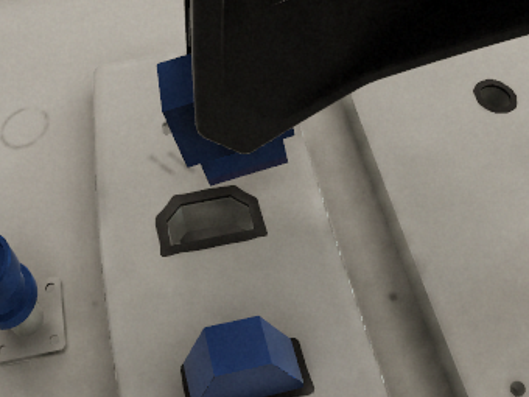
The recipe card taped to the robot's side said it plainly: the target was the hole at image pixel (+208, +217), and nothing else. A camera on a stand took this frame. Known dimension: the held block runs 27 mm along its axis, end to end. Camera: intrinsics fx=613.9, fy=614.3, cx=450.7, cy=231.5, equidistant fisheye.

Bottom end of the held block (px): (245, 159)
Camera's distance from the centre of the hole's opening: 13.5 cm
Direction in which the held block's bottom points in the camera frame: [-0.09, 0.48, 0.87]
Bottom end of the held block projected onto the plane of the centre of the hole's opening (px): (246, 196)

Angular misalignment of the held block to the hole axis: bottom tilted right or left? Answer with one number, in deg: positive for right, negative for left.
10

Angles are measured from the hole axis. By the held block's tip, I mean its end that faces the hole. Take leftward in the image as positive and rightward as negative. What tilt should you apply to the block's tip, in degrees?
10°

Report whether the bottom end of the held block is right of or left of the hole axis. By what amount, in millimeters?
Right, 9 mm

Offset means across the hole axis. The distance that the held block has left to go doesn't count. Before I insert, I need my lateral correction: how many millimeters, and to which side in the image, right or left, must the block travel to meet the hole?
9 mm, left

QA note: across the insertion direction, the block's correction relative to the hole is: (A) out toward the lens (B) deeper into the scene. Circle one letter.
A

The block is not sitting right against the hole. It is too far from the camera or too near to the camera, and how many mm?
Too far from the camera, by 5 mm.
